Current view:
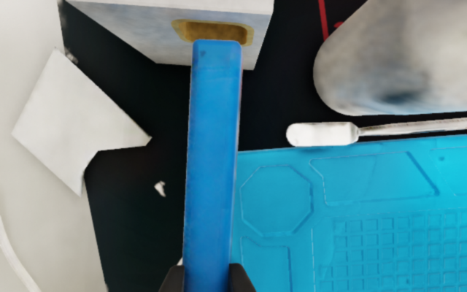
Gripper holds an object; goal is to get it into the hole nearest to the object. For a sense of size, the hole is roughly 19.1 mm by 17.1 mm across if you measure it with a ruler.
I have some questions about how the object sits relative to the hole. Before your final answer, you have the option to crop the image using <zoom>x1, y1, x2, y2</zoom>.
<zoom>50, 0, 320, 270</zoom>
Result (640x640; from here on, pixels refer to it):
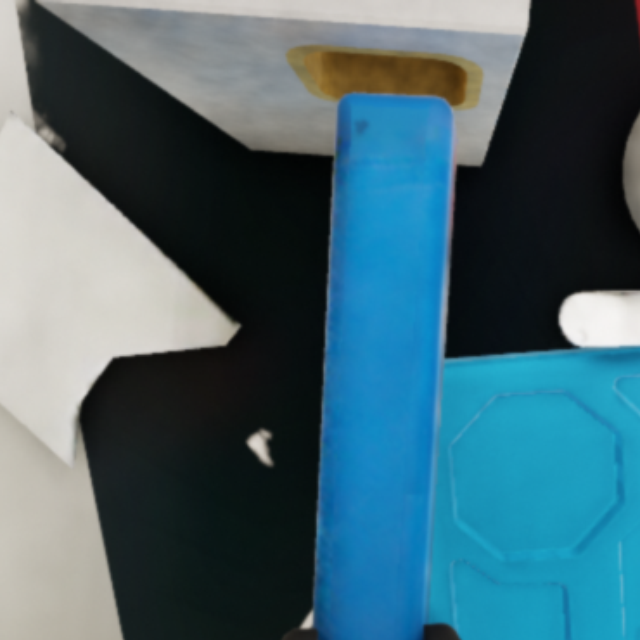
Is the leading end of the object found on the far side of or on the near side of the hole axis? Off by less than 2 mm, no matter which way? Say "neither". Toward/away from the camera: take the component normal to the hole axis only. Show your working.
Leading end at (399, 106), hole at (388, 81)
Gap along the axis ≈ 4.3 mm
Pushed straight in, it lands at (401, 68)
Its miss has a component of 14.8 px to the near side
Scale that way ≈ 2.86 px/mm
Offset = 14.8 / 2.86 = 5.2 mm
So: Near side
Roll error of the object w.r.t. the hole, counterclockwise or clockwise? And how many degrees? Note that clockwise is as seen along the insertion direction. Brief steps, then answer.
Across its leading end, its midline runs from (345, 106) to (454, 106)
Matched to the hole, that would run from (344, 104) to (454, 109)
So it's rolled about 6° counterclockwise
So: 6 degrees counterclockwise
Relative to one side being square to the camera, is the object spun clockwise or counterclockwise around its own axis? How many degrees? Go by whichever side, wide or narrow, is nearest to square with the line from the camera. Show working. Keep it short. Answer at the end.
Across its leading end, its midline runs from (345, 106) to (454, 106)
Square to the camera, that would run from (343, 101) to (454, 111)
So it's rolled about 11° counterclockwise
So: 11 degrees counterclockwise
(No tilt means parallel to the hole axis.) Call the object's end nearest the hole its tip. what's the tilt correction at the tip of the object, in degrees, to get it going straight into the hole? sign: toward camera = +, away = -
+9°
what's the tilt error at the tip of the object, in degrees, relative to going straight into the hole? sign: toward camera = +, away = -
-9°
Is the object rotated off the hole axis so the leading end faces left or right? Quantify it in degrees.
0 degrees
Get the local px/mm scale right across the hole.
8.2
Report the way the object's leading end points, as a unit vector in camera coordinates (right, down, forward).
[0.05, -1.00, 0.05]
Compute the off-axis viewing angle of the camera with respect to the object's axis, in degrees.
65
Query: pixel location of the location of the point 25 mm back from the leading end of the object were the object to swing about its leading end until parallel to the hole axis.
(385, 322)
